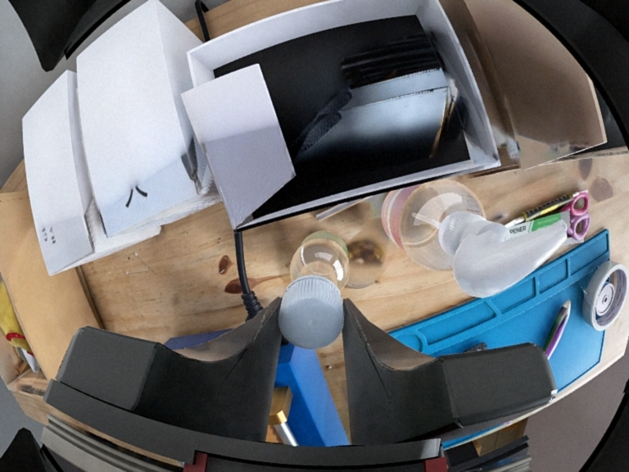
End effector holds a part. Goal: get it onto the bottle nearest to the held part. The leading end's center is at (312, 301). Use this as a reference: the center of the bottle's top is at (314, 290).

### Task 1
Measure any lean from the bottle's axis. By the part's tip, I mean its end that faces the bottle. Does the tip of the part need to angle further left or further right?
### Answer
Further right
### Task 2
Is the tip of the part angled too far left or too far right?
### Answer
Too far left
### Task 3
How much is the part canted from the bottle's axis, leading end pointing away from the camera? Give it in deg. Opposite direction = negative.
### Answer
-4
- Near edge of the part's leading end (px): (318, 275)
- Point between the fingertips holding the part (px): (312, 295)
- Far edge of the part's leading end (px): (306, 325)
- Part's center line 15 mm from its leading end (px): (311, 315)
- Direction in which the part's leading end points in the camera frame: [0.02, -0.24, 0.97]
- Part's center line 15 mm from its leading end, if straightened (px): (309, 313)
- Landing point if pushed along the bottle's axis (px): (314, 290)
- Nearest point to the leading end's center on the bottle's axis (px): (312, 301)
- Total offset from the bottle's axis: 0 mm
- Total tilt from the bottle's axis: 5°
